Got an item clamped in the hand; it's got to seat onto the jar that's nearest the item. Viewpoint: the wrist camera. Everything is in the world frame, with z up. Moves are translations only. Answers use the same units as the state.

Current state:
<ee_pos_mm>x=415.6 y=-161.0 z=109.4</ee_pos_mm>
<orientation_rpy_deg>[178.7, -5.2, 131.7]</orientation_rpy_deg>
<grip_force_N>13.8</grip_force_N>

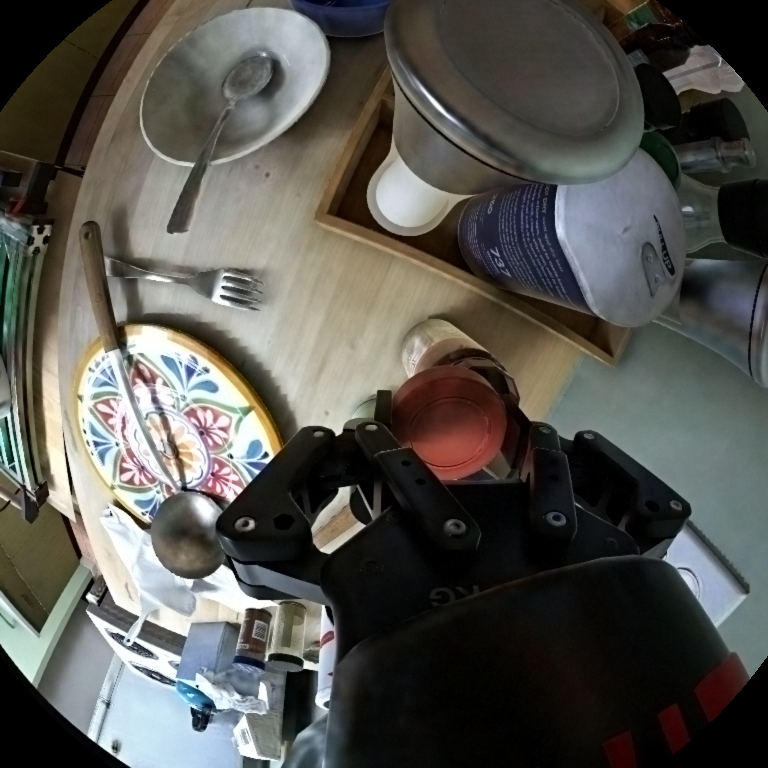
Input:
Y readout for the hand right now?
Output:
-161.0
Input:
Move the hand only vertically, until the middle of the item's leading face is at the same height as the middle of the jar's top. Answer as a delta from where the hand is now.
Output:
x=0.0 y=0.0 z=-9.1
